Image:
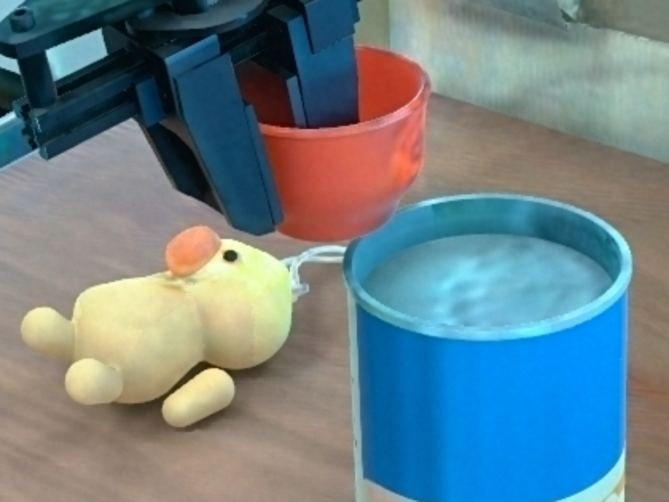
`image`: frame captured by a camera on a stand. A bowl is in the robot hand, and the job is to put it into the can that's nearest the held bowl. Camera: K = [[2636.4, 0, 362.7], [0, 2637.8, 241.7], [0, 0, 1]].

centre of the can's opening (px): (486, 258)
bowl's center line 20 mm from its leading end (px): (325, 135)
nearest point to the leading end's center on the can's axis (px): (486, 222)

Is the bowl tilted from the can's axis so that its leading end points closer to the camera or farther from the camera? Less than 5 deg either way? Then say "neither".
neither

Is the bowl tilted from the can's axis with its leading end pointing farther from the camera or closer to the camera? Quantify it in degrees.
closer, 0.5 deg
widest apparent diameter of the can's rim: 270 px
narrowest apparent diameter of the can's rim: 127 px

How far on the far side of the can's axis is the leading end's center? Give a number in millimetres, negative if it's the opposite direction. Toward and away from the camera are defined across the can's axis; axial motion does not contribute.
4.6

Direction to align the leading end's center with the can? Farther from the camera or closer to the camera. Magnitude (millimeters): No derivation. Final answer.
closer, 4.6 mm
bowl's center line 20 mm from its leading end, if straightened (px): (327, 135)
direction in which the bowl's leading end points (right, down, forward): [0.06, 0.89, 0.46]
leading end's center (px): (331, 217)
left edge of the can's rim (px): (351, 262)
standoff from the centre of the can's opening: 9.0 mm
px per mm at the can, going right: 4.5
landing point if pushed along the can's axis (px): (332, 253)
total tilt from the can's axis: 1.3 deg
